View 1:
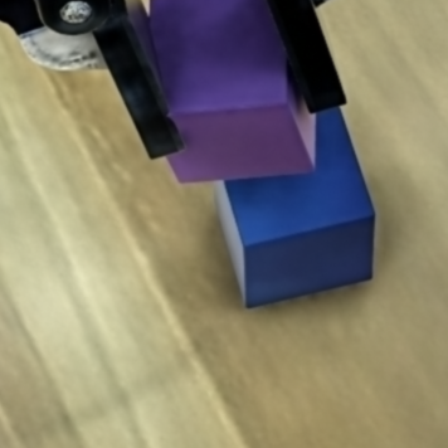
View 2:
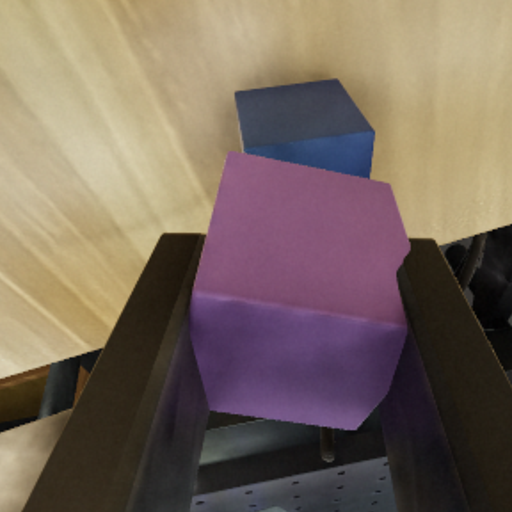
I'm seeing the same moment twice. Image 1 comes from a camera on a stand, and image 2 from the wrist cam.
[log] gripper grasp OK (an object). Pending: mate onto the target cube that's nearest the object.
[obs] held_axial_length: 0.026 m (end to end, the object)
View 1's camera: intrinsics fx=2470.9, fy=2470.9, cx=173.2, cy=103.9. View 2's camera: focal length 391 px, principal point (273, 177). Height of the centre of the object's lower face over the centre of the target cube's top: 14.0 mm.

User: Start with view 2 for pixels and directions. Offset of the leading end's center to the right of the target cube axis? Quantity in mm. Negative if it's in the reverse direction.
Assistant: -5.5

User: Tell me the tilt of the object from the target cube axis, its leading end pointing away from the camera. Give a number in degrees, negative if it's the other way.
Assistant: 4

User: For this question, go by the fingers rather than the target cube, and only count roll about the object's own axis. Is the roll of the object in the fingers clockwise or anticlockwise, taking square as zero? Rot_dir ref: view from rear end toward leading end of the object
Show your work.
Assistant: Across its leading end, its midline runs from (216, 210) to (362, 238)
Square in the fingers, that would run from (216, 223) to (367, 226)
So it's rolled about 13° clockwise
=> clockwise

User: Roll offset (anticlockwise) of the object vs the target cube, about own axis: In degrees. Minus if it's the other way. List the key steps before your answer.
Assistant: Across its leading end, its midline runs from (216, 210) to (362, 238)
Matched to the target cube, that would run from (216, 226) to (367, 223)
So it's rolled about 16° clockwise
=> -16

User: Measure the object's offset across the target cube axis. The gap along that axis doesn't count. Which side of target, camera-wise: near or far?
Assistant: Near.

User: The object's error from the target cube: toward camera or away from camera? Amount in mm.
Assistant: Toward camera, 6.8 mm.

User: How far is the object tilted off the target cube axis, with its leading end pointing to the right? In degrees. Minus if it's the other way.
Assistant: 11

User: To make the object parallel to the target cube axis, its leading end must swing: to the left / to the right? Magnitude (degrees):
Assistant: left, 11°

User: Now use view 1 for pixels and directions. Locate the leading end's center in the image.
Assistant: (247, 118)

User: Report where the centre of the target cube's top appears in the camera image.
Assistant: (292, 173)

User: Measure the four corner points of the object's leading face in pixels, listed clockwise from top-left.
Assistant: (182, 65), (316, 52), (315, 173), (178, 185)

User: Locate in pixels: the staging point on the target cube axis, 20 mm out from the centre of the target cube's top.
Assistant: (291, 117)

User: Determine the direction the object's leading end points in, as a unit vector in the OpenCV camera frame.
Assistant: [0.24, 0.50, 0.84]

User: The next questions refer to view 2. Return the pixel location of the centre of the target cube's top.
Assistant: (311, 191)

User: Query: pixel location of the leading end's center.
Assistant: (291, 224)

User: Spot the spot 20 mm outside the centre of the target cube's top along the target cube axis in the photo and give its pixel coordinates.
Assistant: (339, 266)

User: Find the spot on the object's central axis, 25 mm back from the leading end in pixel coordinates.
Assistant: (289, 371)

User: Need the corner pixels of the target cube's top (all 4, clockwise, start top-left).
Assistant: (243, 148), (377, 130), (366, 226), (255, 243)

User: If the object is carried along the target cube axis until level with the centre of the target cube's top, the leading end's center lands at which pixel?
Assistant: (277, 175)

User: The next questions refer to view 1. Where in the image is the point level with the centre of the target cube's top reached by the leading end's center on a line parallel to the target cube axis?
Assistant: (249, 157)

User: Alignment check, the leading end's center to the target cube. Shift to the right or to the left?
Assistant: right

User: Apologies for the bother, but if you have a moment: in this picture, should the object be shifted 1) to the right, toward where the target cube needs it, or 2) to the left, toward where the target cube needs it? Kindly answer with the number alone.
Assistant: 1
